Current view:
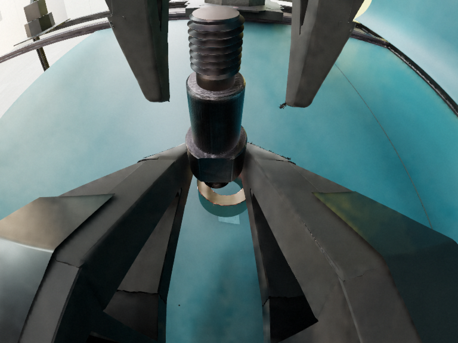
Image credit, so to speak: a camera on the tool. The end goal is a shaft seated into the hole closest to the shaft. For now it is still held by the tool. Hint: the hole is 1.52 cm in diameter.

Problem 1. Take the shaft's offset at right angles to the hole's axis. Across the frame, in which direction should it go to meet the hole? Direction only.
right
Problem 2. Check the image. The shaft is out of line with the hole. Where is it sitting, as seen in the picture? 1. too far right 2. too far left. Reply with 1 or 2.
2
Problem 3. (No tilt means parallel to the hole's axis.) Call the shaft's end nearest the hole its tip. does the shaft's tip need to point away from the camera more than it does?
no
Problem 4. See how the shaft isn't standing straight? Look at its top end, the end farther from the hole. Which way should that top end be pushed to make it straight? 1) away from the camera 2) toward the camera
1
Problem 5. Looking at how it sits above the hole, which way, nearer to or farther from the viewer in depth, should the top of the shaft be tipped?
Away from the viewer
